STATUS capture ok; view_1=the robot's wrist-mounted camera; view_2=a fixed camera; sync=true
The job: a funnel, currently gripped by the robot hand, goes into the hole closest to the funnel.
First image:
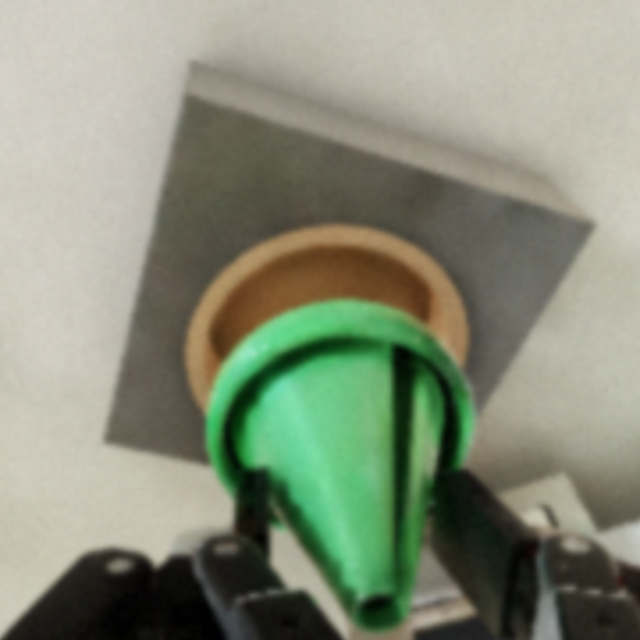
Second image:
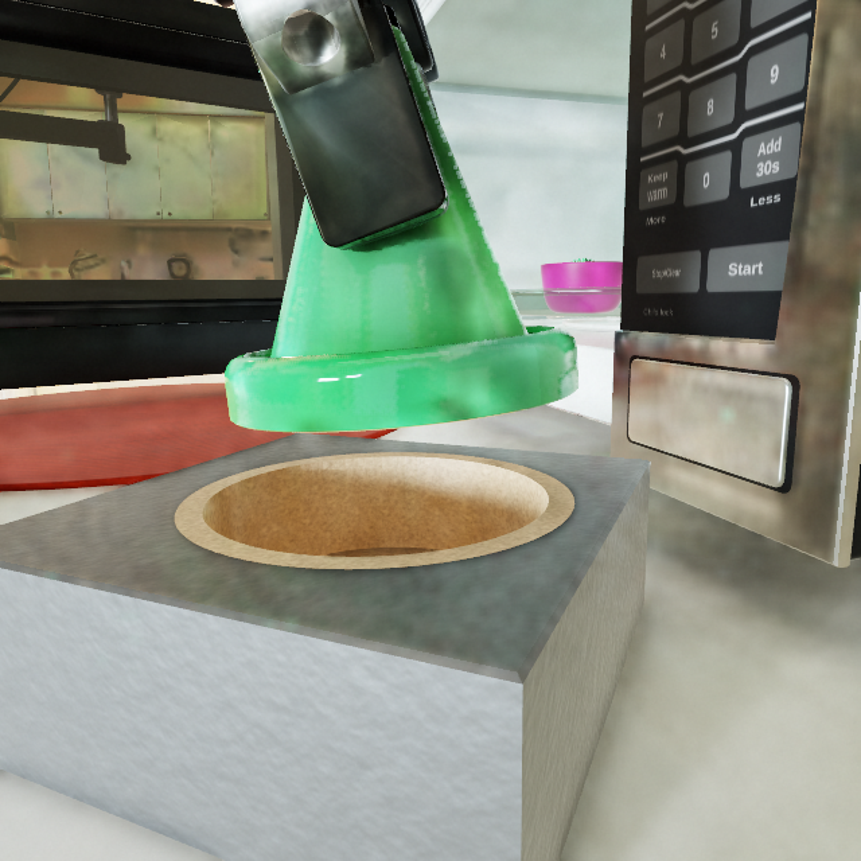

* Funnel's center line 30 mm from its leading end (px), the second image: (391, 249)
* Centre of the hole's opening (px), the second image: (378, 494)
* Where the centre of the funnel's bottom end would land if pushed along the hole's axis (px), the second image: (407, 493)
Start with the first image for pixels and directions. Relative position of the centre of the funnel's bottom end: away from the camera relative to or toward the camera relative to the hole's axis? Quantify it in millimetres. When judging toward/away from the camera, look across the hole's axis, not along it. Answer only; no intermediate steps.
Away, 6.2 mm
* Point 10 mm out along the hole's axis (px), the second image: (377, 448)
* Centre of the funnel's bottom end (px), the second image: (405, 398)
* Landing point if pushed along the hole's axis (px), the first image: (328, 378)
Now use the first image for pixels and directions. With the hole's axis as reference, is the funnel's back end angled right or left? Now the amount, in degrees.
Right, 0.9°
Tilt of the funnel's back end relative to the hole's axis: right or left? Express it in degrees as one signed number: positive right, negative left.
0.9
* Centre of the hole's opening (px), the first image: (326, 360)
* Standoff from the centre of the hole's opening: 20.3 mm
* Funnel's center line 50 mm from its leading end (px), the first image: (363, 545)
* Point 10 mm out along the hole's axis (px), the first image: (329, 379)
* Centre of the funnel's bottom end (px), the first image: (336, 419)
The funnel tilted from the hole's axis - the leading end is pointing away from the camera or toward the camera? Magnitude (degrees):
Away, 4.0°
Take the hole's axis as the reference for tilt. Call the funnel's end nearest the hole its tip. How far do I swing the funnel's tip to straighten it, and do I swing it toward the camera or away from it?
4.0°, toward the camera
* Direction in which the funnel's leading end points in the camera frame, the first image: [-0.02, -0.55, 0.84]
